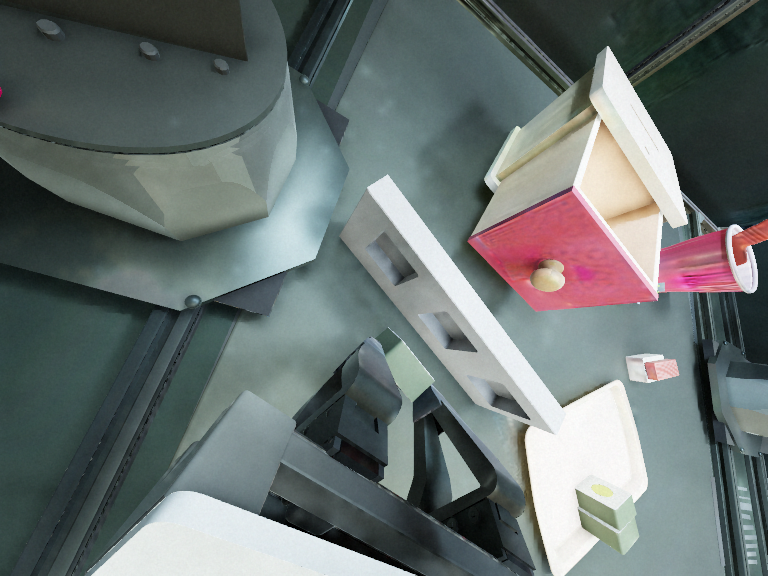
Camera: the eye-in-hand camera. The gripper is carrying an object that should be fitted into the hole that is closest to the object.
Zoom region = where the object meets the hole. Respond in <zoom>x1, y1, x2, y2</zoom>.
<zoom>380, 220, 540, 380</zoom>
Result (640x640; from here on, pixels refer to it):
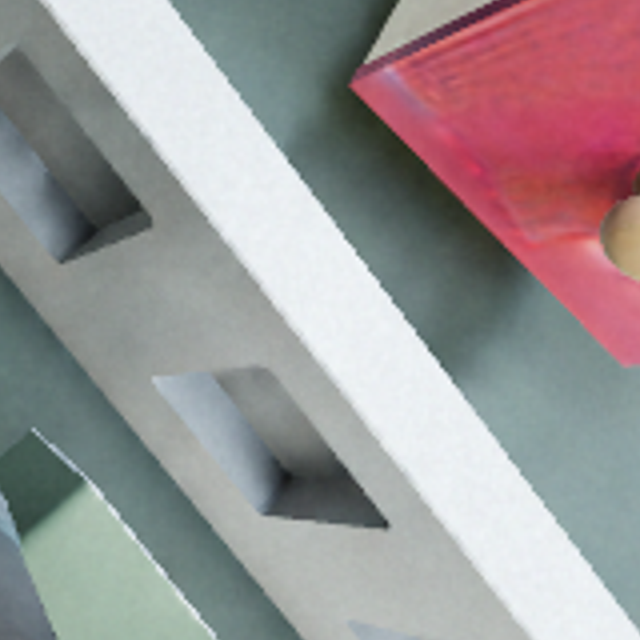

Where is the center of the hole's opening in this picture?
[262, 448]

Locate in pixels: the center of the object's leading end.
[119, 527]

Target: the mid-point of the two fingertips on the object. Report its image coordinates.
[69, 563]

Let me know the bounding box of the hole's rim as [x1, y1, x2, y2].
[149, 364, 396, 532]

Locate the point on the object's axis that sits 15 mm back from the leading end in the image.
[56, 583]

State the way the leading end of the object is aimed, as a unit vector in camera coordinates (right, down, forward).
[0.76, -0.63, 0.14]

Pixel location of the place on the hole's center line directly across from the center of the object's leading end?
[155, 579]

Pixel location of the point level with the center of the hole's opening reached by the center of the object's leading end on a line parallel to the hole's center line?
[232, 396]

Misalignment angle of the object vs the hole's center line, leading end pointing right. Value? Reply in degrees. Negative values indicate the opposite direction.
8

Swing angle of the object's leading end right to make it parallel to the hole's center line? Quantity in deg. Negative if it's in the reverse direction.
-8

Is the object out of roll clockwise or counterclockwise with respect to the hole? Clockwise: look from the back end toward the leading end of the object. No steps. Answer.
Clockwise

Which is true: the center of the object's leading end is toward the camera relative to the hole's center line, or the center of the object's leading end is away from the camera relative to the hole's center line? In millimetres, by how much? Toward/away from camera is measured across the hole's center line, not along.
Toward, 9.1 mm

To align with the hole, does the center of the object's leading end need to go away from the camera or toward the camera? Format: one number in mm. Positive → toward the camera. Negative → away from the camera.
-9.1

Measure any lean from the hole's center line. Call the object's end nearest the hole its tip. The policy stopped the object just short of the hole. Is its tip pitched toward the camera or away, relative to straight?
Its tip is pitched toward the camera.

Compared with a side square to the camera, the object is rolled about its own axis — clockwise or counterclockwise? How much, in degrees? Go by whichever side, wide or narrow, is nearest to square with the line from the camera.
Clockwise, 28°
